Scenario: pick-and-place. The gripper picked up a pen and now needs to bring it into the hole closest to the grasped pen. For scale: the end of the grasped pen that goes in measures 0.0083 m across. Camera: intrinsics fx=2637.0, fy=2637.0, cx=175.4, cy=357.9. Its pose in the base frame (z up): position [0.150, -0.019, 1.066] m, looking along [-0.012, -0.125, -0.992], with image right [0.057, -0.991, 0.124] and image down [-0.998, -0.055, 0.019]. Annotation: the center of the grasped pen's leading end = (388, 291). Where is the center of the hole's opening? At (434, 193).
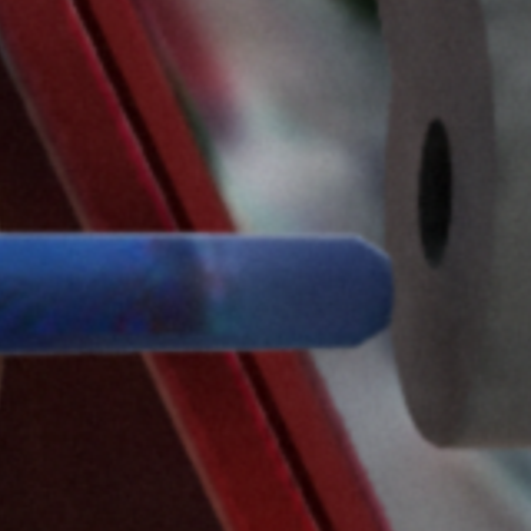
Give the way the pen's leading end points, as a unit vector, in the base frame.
[0.06, -0.99, 0.08]
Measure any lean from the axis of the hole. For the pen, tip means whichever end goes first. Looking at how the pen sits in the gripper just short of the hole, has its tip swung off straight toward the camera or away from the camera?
Its tip has swung 5° toward the camera.
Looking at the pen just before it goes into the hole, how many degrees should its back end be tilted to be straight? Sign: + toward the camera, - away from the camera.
+5°
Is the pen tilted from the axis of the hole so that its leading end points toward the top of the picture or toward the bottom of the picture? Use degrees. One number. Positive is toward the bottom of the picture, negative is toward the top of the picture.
-1
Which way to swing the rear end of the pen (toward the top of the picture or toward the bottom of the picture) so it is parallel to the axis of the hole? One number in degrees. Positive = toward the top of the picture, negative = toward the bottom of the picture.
1
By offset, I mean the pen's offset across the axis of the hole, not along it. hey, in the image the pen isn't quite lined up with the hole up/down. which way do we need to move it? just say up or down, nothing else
up
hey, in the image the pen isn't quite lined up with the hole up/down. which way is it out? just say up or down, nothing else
down
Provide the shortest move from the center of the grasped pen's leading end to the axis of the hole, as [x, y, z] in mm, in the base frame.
[7.1, 0.3, -5.4]
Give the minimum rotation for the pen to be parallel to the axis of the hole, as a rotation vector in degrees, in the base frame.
[5, 0, -1]
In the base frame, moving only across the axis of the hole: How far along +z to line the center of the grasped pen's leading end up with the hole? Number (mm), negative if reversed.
-5.4
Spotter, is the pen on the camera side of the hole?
Yes
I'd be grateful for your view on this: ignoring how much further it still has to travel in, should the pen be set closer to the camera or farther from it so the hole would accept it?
farther
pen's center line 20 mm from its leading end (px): (101, 293)
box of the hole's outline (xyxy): [418, 118, 451, 268]
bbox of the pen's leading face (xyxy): [382, 242, 395, 340]
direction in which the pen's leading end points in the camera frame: [1.00, -0.01, 0.04]
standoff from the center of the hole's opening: 4.4 mm
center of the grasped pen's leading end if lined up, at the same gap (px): (374, 192)
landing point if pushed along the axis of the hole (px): (450, 292)
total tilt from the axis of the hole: 5 degrees
